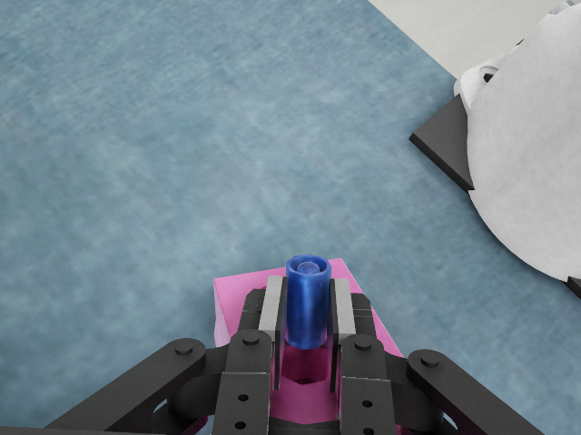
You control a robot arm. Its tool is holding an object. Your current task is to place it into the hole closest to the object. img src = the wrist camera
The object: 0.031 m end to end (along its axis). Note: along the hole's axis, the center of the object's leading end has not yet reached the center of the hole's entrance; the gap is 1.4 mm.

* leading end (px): (305, 337)
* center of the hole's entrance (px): (305, 362)
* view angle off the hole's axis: 45 degrees
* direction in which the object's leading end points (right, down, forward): [-0.03, 0.92, 0.40]
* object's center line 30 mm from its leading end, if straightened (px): (307, 273)
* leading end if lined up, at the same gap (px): (305, 359)
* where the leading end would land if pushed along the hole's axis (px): (305, 340)
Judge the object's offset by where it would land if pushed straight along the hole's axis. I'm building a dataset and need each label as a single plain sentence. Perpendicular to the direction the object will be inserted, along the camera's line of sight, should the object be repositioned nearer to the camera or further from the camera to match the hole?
It should be repositioned nearer to the camera.
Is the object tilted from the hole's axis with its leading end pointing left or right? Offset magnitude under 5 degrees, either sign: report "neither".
neither
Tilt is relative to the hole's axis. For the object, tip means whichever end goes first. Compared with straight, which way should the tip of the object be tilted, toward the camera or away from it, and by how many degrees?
Away from the camera, 8°
